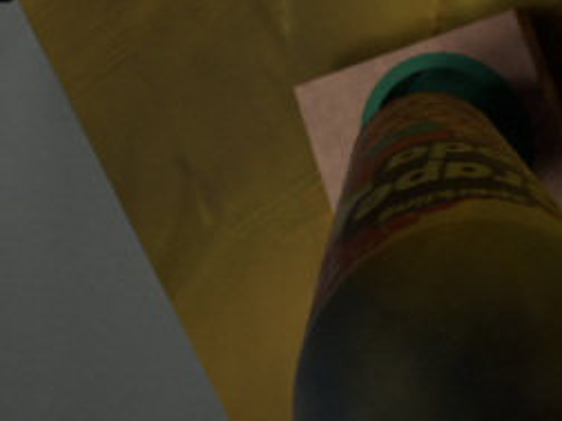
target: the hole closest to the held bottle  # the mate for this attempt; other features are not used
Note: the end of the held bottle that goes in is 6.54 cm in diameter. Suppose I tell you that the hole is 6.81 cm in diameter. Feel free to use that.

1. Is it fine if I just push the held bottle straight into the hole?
No. Tilt the held bottle's rear end 21 deg left, pivoting on its leading end. Shift the held bottle 6 mm up in the image. Then guide it straight in.
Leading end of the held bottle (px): (428, 168)
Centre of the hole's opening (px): (442, 142)
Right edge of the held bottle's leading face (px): (505, 166)
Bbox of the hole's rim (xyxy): [373, 67, 518, 218]
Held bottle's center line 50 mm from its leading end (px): (438, 215)
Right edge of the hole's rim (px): (518, 148)
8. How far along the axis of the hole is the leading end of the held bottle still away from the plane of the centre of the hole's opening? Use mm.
Unclear from this far: probably 2 to 30 mm. A closer look would help.
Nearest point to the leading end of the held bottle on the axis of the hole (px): (430, 154)
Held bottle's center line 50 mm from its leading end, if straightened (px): (384, 212)
